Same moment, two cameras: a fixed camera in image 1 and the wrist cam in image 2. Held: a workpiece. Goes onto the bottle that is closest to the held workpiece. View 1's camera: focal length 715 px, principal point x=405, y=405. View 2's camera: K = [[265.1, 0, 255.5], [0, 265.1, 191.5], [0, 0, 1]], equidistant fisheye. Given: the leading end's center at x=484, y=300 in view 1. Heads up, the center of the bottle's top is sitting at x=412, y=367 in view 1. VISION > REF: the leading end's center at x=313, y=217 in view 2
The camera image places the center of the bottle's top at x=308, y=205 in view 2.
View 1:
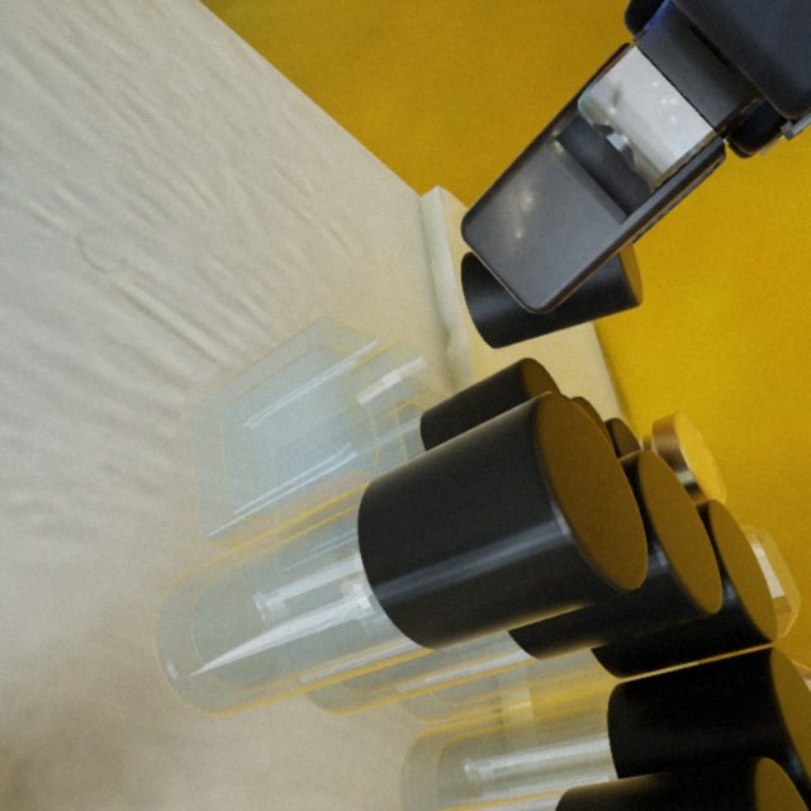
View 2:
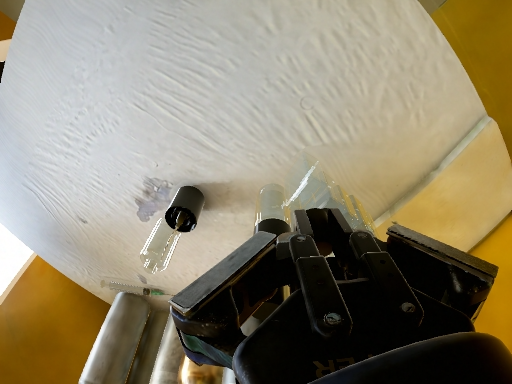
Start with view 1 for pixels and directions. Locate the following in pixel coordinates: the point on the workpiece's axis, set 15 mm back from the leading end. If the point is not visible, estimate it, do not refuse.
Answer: x=558, y=275
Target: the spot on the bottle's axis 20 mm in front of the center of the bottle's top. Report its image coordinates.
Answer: x=492, y=320
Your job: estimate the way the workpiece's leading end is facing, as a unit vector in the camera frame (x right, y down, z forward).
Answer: [-0.85, 0.24, 0.47]
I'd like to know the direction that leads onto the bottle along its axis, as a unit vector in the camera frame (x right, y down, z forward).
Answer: [-0.75, 0.41, 0.51]
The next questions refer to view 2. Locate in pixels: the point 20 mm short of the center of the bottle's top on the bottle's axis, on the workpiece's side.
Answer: x=311, y=222
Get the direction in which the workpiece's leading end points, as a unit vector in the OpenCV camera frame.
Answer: [0.01, -0.68, 0.73]
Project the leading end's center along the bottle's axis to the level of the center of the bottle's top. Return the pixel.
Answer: x=309, y=201
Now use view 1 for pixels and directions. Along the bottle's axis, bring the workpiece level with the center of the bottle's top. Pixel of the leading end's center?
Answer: x=404, y=349
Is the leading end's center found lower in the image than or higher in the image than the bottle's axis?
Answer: Higher
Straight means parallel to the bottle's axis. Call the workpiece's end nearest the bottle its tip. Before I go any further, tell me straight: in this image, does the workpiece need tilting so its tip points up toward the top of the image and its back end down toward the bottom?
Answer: No
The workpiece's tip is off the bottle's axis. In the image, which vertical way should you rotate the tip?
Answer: Down
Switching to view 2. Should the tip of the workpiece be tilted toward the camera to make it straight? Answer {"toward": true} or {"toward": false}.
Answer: {"toward": false}
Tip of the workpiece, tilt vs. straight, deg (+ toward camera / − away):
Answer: 12°
